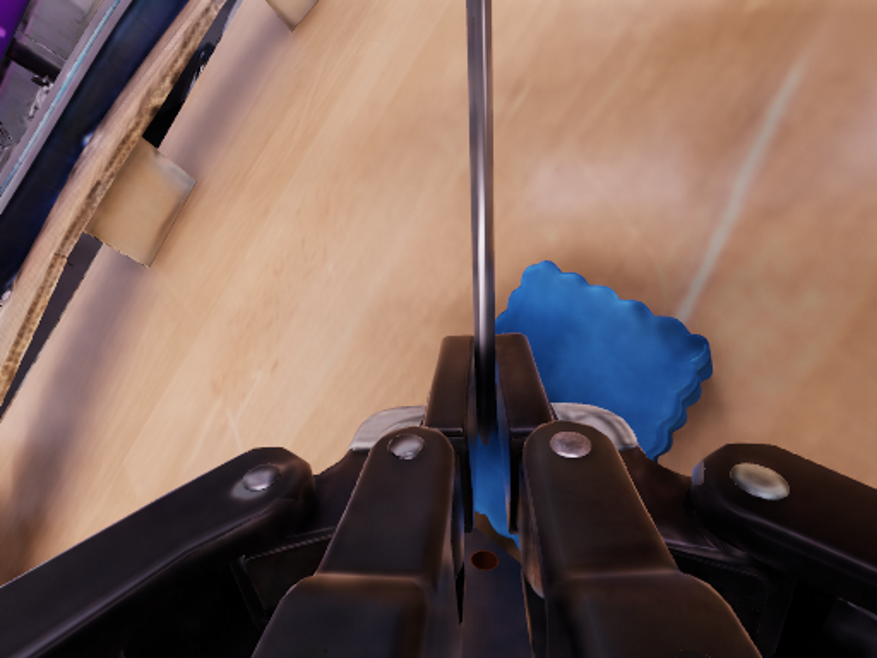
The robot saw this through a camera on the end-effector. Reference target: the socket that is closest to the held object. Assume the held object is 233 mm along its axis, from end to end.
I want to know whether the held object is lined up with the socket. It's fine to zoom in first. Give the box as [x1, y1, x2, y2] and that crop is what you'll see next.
[310, 300, 630, 620]
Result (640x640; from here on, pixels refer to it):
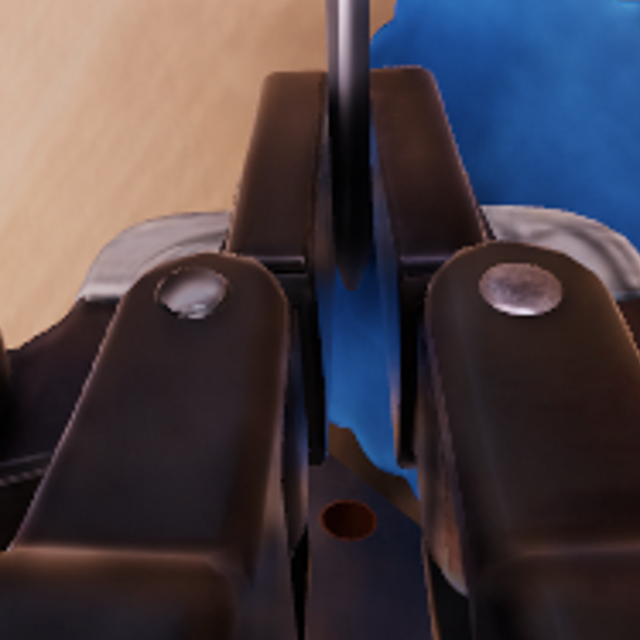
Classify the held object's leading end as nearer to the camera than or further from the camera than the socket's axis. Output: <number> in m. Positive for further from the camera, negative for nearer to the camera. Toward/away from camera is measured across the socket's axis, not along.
0.0020
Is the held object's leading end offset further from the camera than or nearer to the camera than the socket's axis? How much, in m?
Further, 0.0020 m
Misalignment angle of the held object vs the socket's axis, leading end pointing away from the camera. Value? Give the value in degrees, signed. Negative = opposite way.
4.9
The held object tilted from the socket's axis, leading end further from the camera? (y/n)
Yes
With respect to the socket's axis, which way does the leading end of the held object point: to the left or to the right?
Right
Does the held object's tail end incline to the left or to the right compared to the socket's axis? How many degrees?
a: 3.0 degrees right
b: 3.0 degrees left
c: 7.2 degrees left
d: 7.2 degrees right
b
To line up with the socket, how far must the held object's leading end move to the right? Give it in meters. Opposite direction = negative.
0.0002
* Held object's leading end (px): (351, 287)
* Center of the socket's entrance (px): (348, 519)
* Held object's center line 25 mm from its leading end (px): (344, 77)
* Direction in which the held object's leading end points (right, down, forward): [0.06, 0.96, 0.26]
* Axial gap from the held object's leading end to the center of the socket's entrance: 0.0285 m
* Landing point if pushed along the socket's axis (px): (347, 507)
